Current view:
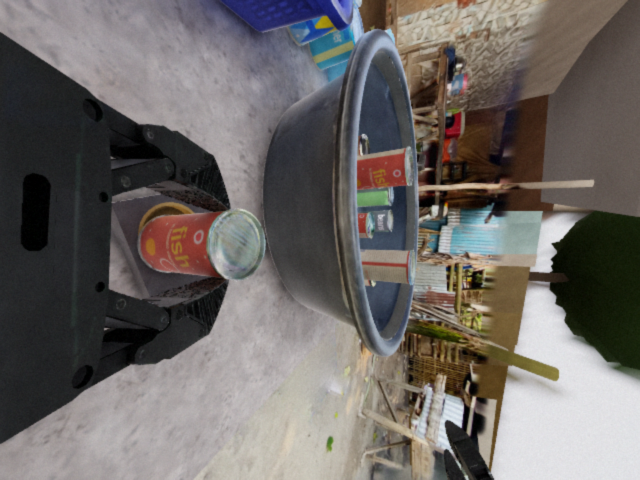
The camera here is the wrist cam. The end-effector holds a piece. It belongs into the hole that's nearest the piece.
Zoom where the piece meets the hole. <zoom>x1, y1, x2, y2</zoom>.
<zoom>90, 150, 280, 340</zoom>
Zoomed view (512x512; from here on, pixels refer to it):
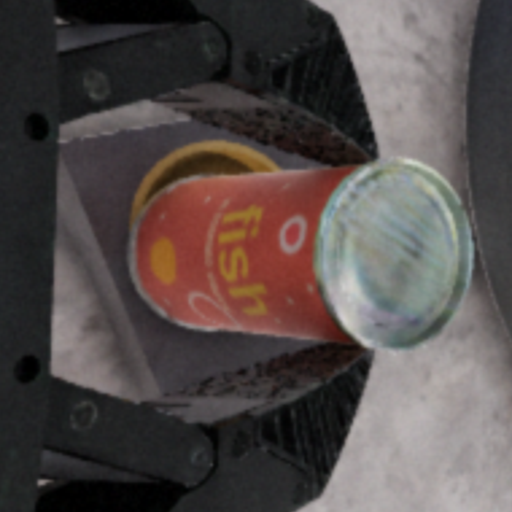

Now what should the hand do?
Shift the piece 8.4 mm up in the image and 3.9 mm away from the camera. Then push it straight in.

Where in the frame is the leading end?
(215, 252)

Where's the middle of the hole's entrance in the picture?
(227, 227)

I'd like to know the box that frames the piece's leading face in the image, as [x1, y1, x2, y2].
[126, 174, 287, 329]

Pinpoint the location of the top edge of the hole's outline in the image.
(228, 149)

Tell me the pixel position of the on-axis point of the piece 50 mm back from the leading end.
(314, 253)

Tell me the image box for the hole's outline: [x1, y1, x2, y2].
[140, 149, 297, 304]

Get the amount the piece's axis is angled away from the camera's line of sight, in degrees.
29°

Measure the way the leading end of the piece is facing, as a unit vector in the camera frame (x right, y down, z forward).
[-0.87, 0.00, 0.48]

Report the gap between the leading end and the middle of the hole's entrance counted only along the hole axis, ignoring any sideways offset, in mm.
0.3 mm
